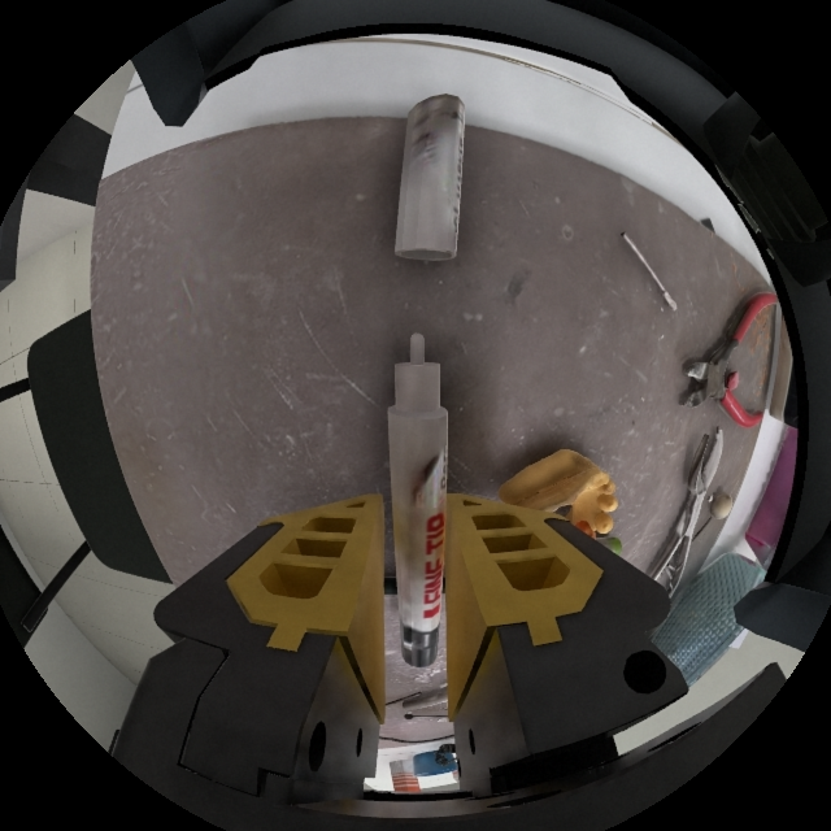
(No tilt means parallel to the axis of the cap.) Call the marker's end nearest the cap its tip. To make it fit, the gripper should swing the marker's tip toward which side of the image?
Right

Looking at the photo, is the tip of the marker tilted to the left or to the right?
To the left.

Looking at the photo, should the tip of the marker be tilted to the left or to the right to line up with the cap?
To the right.

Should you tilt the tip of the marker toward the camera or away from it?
toward

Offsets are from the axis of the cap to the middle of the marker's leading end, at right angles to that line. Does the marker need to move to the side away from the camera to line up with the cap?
Yes
